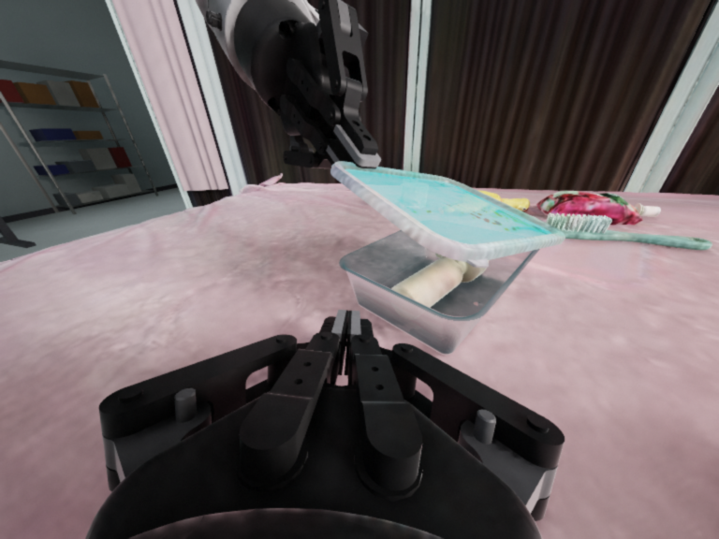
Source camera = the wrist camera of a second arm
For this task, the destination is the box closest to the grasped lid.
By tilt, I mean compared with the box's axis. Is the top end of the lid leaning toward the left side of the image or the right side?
Right side
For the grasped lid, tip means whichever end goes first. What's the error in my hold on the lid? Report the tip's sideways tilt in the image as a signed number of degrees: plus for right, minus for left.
-19°
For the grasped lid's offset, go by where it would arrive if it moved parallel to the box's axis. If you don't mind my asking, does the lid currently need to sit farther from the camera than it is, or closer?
farther
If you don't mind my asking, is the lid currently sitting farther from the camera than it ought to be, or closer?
closer
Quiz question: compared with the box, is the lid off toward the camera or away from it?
Toward it
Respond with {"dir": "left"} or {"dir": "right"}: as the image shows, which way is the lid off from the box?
{"dir": "right"}
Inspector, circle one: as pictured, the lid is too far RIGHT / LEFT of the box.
Right
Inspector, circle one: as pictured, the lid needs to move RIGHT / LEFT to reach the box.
Left
